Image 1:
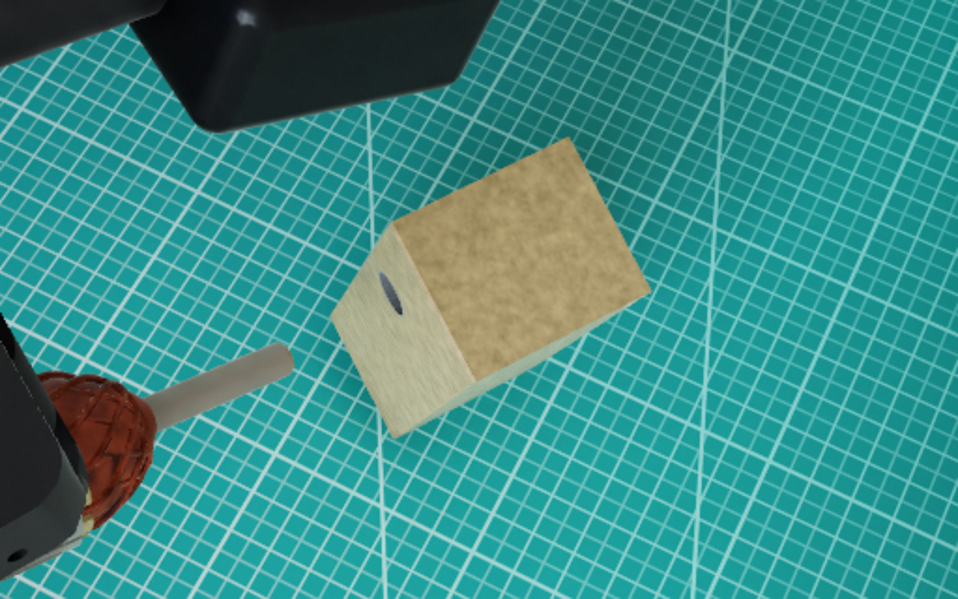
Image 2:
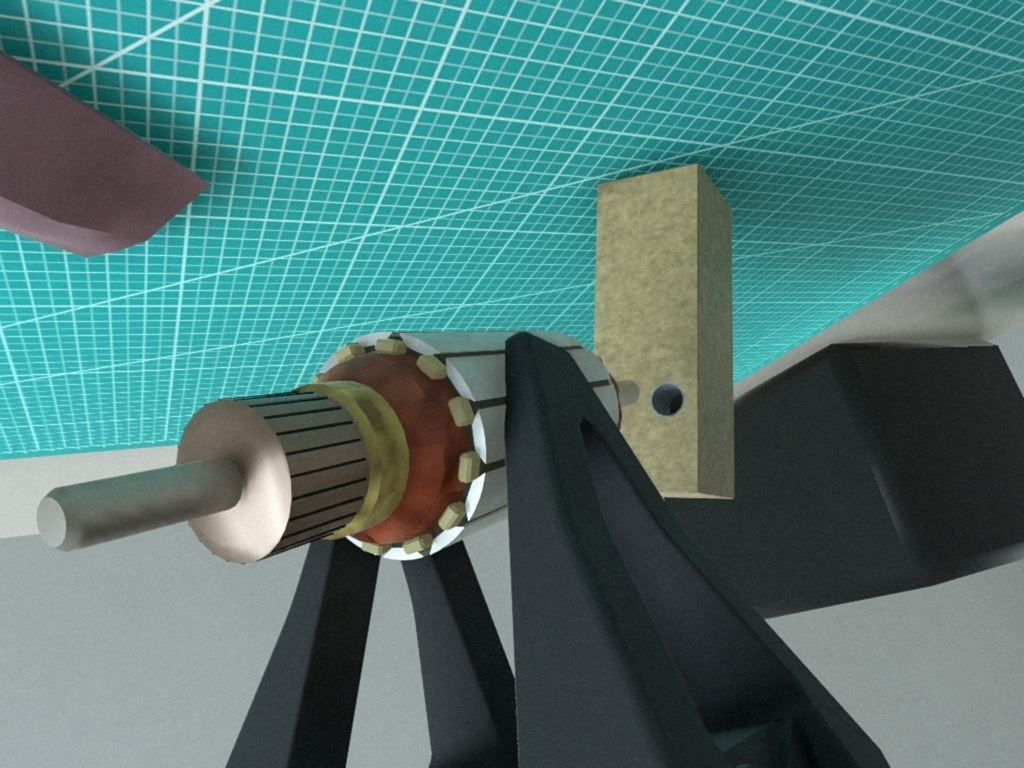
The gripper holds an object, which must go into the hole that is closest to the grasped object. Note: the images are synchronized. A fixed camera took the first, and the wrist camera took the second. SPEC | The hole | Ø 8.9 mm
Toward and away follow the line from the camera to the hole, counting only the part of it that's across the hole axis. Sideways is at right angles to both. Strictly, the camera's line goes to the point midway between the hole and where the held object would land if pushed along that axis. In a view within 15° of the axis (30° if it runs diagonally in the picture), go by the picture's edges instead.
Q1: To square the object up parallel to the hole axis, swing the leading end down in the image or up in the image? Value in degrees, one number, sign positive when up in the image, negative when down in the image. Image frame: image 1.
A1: +3
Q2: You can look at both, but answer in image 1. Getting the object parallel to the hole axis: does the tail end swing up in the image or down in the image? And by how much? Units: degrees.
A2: Down, 3 degrees
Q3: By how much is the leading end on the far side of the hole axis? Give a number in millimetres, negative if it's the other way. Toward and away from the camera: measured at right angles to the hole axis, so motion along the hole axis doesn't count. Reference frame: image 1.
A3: -2
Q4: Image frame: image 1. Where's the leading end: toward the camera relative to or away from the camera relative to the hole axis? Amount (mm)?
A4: Toward, 2 mm
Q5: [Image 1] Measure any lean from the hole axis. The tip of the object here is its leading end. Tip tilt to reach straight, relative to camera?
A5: 14° toward the camera.
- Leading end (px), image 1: (287, 357)
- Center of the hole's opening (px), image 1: (391, 293)
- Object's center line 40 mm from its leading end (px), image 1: (88, 441)
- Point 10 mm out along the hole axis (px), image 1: (344, 317)
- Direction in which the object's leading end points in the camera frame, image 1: [0.81, -0.35, 0.48]
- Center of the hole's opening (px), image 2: (667, 399)
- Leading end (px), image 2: (628, 392)
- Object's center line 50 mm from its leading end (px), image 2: (539, 412)
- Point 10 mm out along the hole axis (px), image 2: (654, 394)
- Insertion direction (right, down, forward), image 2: [0.51, 0.17, 0.84]
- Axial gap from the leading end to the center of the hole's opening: 23 mm
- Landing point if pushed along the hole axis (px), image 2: (659, 405)
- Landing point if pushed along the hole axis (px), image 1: (397, 302)
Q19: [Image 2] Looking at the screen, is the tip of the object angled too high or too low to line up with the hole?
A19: Too high
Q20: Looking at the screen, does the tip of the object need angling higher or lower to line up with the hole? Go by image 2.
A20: Lower
